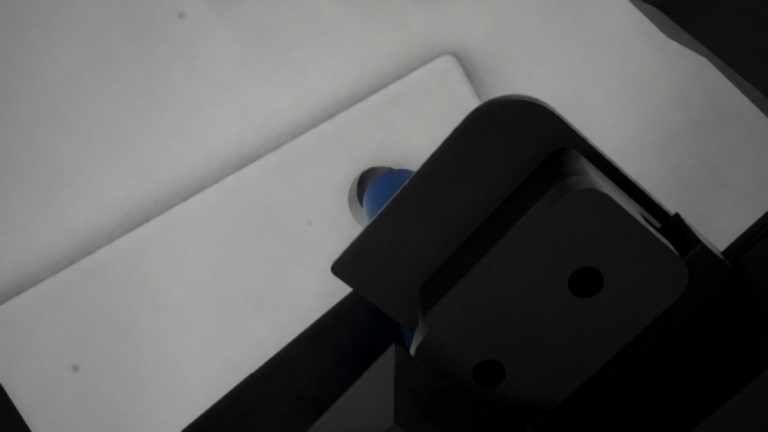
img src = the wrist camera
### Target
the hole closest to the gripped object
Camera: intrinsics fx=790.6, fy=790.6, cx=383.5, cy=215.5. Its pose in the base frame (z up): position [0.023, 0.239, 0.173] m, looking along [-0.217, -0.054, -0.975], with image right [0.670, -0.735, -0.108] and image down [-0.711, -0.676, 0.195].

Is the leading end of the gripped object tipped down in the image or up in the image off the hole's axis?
Up
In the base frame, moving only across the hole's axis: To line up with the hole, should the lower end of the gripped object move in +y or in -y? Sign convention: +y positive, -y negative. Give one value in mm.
1.8
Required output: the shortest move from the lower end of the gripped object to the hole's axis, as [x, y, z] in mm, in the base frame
[-5.2, 1.8, 0.0]
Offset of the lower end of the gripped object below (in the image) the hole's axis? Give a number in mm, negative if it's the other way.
-2.7
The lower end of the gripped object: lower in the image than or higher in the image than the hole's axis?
Higher
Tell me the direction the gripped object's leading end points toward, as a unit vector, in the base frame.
[0.06, 0.44, -0.90]
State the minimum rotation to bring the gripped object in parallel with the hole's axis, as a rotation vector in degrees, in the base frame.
[-26, 3, 0]
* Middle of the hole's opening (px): [382, 200]
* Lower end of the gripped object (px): [396, 198]
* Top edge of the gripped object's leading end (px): [399, 167]
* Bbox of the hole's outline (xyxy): [348, 166, 415, 232]
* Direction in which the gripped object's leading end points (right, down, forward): [-0.19, -0.51, 0.84]
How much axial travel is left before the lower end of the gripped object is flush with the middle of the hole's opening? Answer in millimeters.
Can't tell exactly when looking along the axis: about 4 to 25 mm. A look from the side would help.
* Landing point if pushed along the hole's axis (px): [401, 189]
